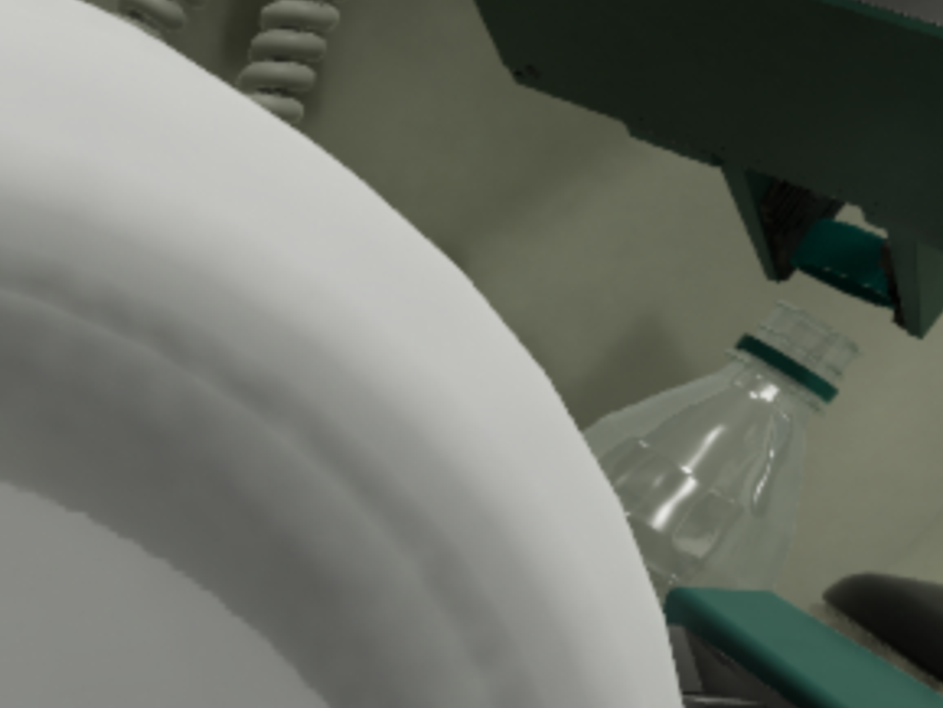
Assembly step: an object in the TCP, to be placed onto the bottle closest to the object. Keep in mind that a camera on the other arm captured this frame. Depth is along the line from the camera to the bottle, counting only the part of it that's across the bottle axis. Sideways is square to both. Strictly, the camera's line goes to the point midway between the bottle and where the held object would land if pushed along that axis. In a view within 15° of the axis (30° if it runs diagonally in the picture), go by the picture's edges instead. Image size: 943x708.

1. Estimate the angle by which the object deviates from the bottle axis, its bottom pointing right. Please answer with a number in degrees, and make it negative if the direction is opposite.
7
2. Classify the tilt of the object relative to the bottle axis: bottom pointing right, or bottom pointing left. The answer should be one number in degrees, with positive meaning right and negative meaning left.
7
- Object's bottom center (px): (845, 284)
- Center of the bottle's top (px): (821, 325)
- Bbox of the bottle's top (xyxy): [776, 298, 866, 353]
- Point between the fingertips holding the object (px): (870, 268)
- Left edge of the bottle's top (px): (775, 298)
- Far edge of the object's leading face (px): (840, 291)
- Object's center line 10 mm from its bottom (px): (868, 249)
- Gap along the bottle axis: 11 mm
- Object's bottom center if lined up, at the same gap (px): (850, 289)
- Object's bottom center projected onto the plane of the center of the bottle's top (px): (816, 321)
